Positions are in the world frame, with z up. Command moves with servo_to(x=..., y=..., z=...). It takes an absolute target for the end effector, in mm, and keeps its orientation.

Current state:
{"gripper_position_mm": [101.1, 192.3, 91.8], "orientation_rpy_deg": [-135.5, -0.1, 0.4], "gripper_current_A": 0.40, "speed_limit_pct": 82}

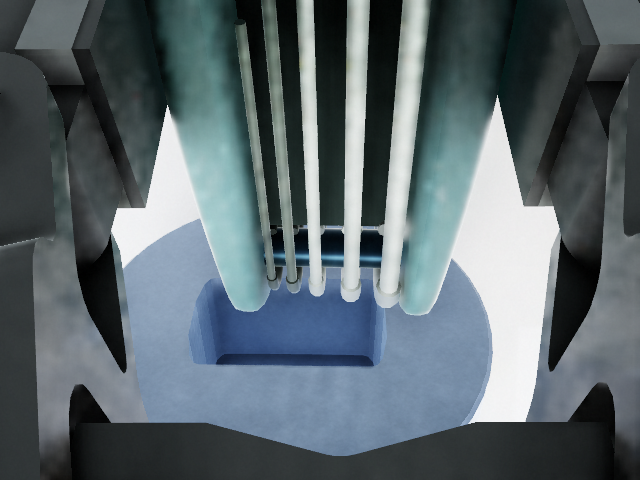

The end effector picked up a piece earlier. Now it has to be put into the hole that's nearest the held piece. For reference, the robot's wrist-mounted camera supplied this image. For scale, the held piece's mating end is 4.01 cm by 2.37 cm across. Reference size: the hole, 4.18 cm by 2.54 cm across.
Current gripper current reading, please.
0.40 A
